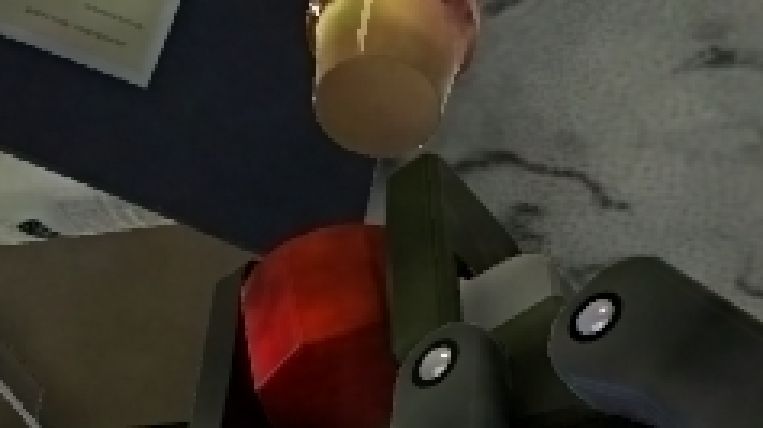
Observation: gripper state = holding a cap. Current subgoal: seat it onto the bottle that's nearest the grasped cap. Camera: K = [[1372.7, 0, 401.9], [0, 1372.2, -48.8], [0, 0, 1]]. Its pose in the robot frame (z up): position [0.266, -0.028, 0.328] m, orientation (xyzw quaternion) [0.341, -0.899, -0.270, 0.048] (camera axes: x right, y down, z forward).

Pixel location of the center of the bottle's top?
(376, 107)
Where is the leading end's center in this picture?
(337, 284)
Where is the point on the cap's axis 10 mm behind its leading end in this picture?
(352, 353)
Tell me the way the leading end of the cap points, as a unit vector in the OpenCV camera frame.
[-0.22, -0.65, 0.72]
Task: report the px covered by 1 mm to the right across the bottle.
7.1
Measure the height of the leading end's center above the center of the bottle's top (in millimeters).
26.8
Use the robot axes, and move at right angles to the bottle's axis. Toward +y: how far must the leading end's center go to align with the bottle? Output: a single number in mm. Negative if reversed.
-7.2
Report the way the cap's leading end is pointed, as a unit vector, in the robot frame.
[0.36, 0.06, -0.93]
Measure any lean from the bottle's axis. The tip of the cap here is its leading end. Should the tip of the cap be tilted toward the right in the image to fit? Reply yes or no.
yes
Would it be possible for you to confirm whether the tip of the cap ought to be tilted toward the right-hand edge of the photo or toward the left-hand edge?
It ought to be tilted toward the right-hand edge.
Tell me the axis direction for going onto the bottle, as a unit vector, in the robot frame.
[0.00, 0.00, -1.00]
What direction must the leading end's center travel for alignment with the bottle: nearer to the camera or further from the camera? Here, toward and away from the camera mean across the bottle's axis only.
Nearer
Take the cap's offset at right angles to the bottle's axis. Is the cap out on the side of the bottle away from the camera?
Yes
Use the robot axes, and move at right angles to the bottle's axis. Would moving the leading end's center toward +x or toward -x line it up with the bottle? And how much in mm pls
3.3 mm +x
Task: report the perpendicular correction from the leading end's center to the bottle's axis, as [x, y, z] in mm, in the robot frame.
[3.3, -7.2, 0.0]
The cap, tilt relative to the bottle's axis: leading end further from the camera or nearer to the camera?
Nearer
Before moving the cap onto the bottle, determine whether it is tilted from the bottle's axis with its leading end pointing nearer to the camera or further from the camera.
Nearer
